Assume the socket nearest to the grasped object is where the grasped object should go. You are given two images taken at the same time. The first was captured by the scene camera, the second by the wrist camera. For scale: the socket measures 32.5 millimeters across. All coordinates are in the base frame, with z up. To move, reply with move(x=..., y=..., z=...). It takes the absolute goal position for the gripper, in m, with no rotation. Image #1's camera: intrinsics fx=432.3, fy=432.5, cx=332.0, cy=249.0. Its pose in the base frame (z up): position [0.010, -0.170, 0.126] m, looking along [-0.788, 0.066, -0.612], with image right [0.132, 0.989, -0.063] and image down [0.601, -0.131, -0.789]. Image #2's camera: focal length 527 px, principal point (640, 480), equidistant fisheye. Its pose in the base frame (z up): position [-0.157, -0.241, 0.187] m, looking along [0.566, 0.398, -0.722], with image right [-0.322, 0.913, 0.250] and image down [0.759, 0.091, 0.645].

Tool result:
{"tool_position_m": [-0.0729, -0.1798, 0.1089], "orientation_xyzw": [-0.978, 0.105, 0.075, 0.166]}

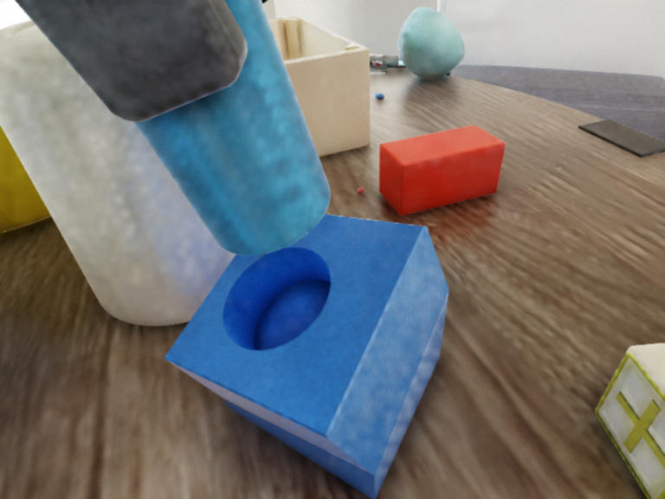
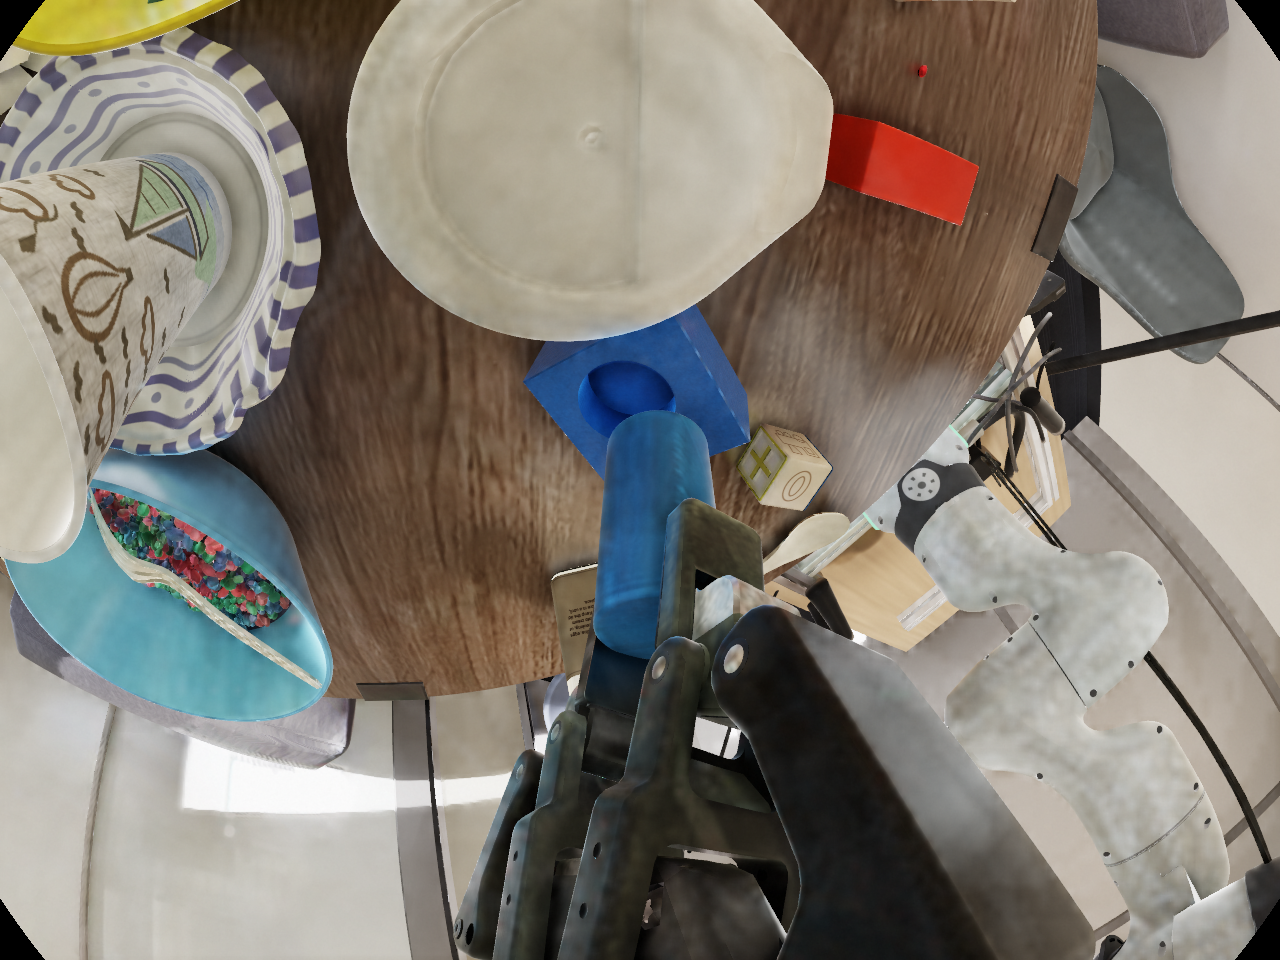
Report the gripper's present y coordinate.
-0.1798

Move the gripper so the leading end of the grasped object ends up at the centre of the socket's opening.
move(x=-0.0717, y=-0.1828, z=0.0829)

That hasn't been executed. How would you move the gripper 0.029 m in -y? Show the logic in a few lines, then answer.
Now at [-0.0729, -0.1798, 0.1089]
Move by [0.0000, -0.0290, 0.0000]
x: -0.0729 + 0.0000 = -0.0729
y: -0.1798 - 0.0290 = -0.2088
z: 0.1089 + 0.0000 = 0.1089
Final answer: move(x=-0.0729, y=-0.2088, z=0.1089)
